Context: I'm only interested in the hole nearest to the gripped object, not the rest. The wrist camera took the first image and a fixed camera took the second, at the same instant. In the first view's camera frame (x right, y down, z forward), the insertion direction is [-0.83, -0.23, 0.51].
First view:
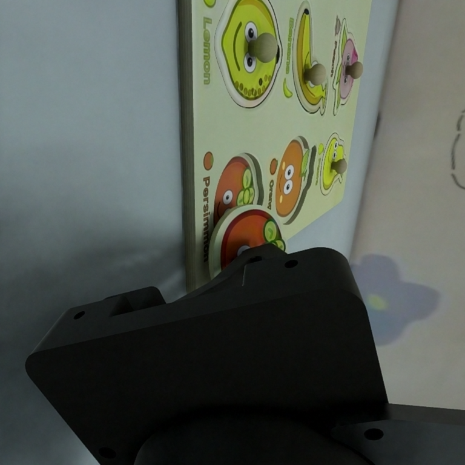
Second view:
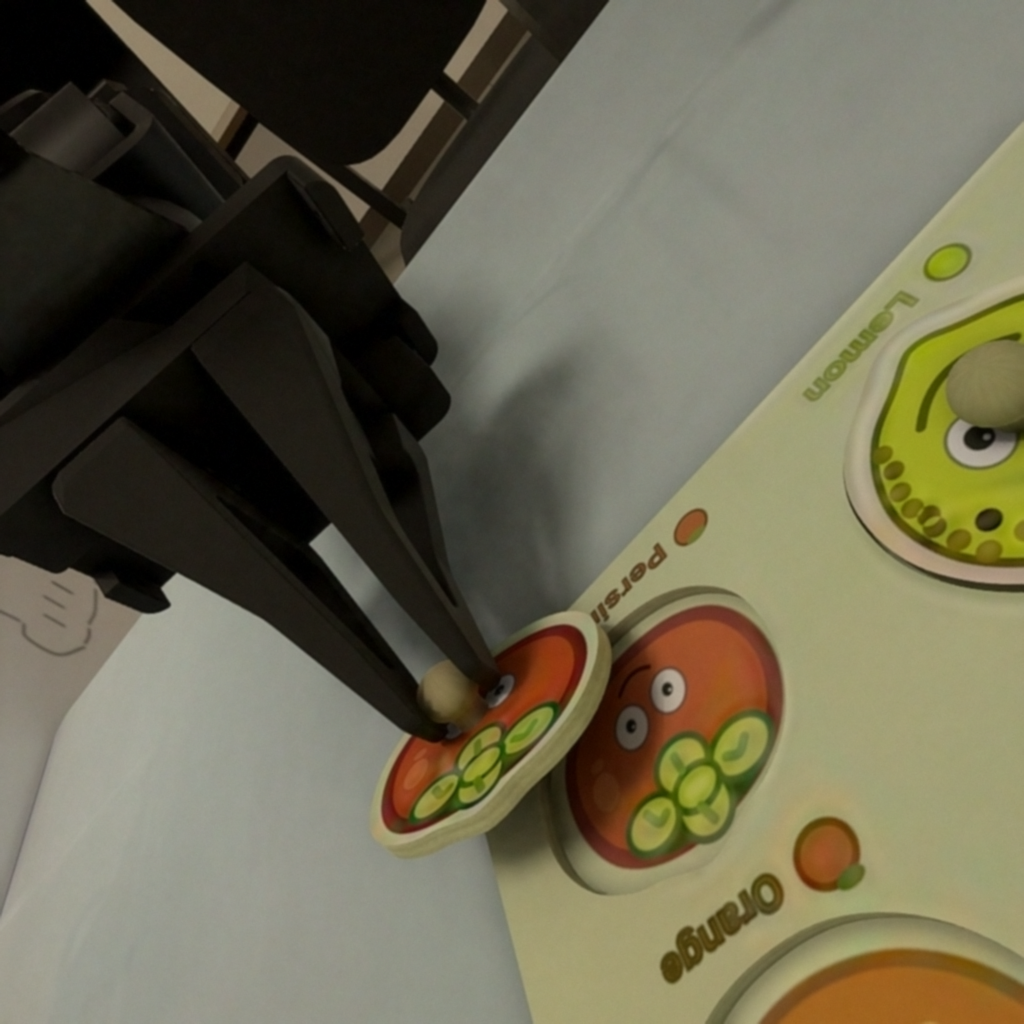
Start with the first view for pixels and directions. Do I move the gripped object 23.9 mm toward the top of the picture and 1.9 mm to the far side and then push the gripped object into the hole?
No. Swing the gripped object's back end 22° to the far side, pivoting on its leading end. Then make that move, and guide it straight in.
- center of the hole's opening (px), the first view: (239, 206)
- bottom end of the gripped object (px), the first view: (248, 256)
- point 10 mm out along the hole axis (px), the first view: (256, 209)
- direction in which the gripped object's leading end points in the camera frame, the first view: [-0.59, -0.13, 0.79]
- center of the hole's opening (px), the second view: (646, 730)
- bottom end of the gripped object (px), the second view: (494, 733)
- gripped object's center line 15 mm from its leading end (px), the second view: (438, 678)
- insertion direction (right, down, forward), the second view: [0.74, 0.43, 0.51]
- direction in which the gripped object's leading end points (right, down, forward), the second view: [0.65, 0.71, 0.26]
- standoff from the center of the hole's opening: 13.5 mm
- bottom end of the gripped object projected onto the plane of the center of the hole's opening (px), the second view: (548, 754)
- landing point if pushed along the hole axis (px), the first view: (226, 249)
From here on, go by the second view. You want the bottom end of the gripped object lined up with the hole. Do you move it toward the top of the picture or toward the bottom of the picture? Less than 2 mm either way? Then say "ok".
up
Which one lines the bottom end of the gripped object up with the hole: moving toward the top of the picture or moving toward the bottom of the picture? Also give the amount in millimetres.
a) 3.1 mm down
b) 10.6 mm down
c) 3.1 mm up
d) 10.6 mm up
d
